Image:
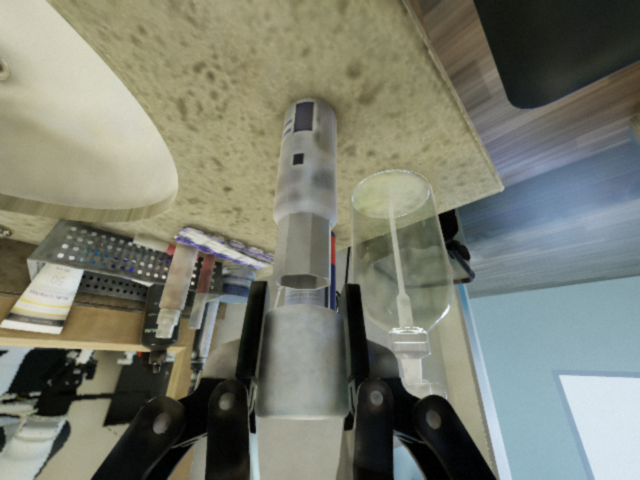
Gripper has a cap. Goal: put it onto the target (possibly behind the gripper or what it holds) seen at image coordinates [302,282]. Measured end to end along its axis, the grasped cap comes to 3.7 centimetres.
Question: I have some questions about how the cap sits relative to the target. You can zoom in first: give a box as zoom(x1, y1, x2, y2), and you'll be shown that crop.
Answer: zoom(160, 230, 410, 480)
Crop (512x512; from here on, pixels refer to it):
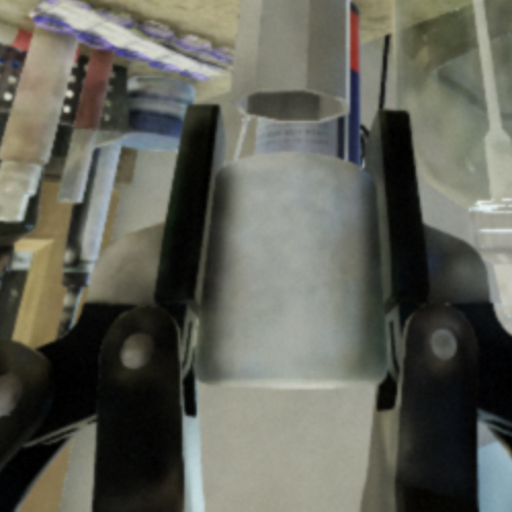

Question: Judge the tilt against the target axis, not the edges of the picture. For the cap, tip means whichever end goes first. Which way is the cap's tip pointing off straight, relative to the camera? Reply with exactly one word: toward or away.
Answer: away

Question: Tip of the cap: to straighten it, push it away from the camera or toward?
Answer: Toward

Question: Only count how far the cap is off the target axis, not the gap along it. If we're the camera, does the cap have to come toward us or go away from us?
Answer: away from us

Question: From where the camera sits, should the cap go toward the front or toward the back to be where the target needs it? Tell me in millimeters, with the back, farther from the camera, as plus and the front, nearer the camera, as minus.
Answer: +6 mm

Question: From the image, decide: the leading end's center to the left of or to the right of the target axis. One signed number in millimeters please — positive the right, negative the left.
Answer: +2

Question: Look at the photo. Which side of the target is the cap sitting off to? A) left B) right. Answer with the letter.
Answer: B

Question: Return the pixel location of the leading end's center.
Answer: (295, 180)

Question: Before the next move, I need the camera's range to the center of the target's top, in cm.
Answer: 12.9 cm

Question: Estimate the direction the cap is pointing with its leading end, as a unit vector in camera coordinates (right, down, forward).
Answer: [0.00, -0.79, 0.61]

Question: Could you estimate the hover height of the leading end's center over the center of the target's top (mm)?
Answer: 18

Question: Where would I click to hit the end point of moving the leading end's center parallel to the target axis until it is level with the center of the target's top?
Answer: (299, 99)

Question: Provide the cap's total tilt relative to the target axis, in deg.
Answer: 11
